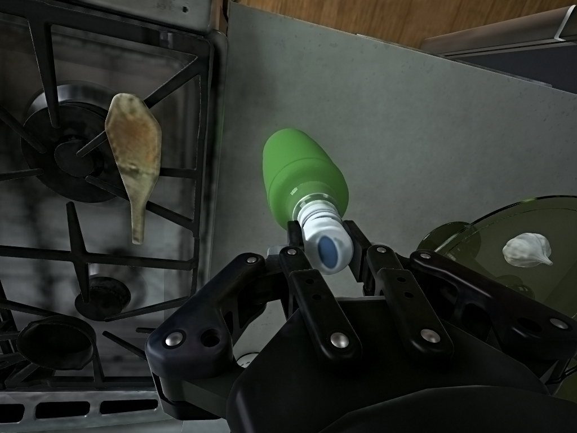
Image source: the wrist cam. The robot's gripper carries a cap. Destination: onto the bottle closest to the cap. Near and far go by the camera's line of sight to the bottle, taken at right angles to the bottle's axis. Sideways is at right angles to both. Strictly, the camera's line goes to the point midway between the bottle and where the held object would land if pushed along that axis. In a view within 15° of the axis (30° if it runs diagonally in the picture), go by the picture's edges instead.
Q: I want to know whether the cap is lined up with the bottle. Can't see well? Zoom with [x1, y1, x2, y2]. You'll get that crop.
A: [270, 200, 370, 300]
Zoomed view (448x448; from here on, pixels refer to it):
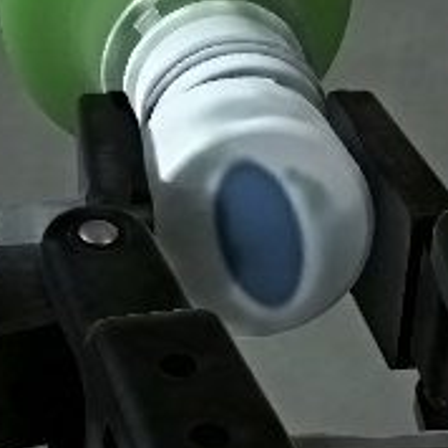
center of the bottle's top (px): [243, 147]
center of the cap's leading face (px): [234, 182]
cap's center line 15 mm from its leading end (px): [256, 228]
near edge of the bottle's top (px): [210, 74]
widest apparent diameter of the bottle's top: 184 px
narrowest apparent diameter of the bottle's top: 153 px
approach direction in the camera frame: [-0.12, -0.45, 0.88]
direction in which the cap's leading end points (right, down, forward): [-0.07, -0.30, 0.95]
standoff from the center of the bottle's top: 6.7 mm
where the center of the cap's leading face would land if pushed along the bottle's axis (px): [223, 157]

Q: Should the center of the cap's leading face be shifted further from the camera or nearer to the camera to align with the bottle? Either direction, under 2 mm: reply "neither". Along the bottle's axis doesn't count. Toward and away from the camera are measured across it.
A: neither

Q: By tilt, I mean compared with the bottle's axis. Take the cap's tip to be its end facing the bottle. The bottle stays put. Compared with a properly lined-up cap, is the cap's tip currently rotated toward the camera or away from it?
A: The tip is rotated 10° away from the camera.

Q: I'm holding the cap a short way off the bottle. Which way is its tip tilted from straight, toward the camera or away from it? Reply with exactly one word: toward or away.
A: away
